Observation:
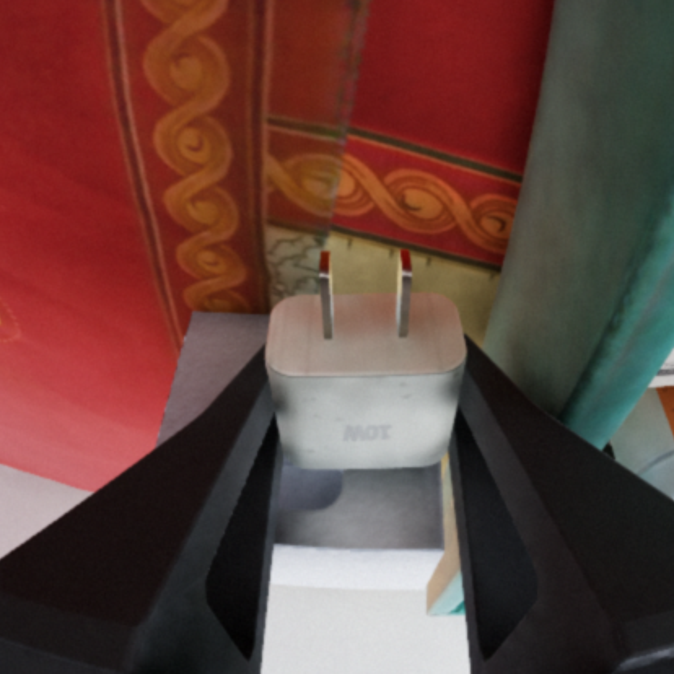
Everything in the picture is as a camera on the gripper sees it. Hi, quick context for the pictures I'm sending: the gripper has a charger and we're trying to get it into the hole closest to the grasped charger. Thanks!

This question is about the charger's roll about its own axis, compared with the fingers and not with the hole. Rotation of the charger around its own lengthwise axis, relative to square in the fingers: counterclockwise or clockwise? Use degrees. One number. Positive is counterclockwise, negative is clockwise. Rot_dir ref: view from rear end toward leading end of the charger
1
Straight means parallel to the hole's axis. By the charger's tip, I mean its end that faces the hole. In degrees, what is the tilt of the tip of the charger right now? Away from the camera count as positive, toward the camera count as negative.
-9°
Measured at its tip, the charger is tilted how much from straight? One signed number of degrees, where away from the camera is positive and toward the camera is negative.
-9°
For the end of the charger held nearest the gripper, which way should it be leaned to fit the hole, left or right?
left
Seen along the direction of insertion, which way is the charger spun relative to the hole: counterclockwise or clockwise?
It's spun counterclockwise.
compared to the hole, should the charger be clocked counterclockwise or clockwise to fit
clockwise
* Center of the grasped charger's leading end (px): [365, 430]
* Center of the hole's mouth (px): [262, 461]
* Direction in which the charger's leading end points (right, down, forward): [0.01, 0.84, 0.54]
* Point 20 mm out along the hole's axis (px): [245, 420]
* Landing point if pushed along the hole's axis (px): [365, 440]
